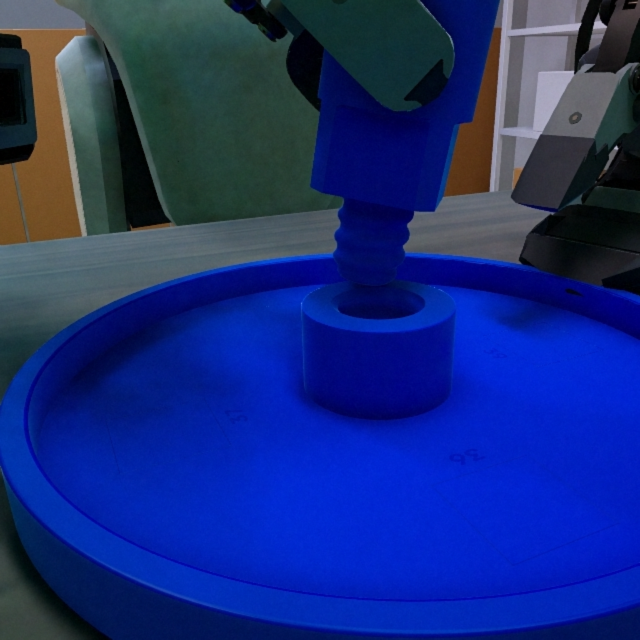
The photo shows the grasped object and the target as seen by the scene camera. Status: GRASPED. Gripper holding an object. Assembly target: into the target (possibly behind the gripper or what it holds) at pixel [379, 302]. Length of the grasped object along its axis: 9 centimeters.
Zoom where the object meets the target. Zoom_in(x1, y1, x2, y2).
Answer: zoom_in(240, 60, 530, 350)
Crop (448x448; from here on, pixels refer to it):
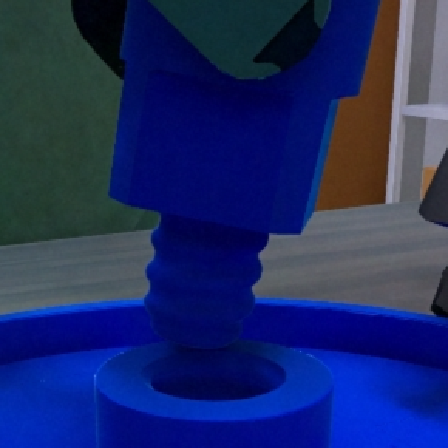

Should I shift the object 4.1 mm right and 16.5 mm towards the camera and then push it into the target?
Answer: No. Tilt the object's tail end 10° left, pivoting on its bottom. Then make that move, and slide it straight in.
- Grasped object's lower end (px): [193, 335]
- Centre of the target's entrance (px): [215, 373]
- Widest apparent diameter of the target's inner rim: 142 px
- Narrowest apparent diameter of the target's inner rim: 49 px
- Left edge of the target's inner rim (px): [144, 373]
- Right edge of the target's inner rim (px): [286, 374]
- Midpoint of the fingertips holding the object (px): [309, 60]
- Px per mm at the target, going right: 5.5
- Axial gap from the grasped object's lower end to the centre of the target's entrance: 2.1 mm
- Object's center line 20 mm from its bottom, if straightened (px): [193, 234]
